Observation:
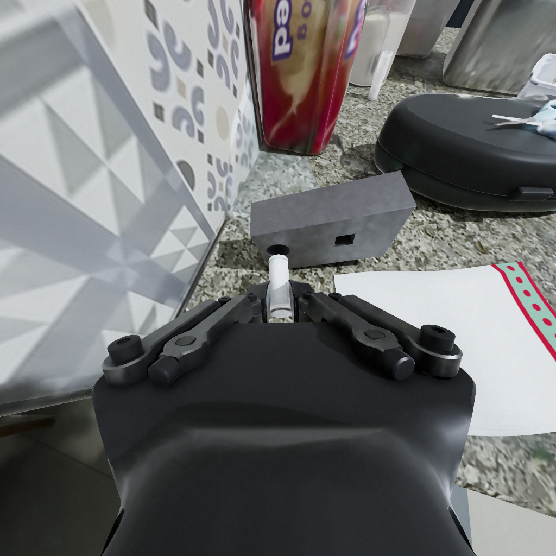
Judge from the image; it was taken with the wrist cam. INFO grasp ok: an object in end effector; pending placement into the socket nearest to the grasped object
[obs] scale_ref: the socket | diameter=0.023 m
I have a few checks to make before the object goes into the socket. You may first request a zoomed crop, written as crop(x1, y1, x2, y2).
crop(230, 210, 350, 330)
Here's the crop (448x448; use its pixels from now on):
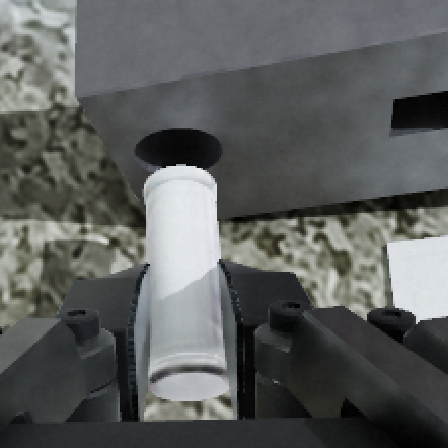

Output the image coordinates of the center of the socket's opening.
[178, 153]

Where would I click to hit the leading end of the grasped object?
[179, 187]

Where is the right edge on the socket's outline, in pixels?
[222, 151]

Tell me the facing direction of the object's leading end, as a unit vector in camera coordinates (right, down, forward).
[-0.04, -0.84, 0.54]

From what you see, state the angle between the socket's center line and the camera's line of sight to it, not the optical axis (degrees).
58°

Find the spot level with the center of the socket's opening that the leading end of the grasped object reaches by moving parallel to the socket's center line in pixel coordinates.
[178, 154]

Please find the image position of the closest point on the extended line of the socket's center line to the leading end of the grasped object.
[179, 187]

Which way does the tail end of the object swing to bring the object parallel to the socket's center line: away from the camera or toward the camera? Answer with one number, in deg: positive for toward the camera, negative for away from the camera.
-10

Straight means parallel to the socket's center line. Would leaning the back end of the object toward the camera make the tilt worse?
Yes
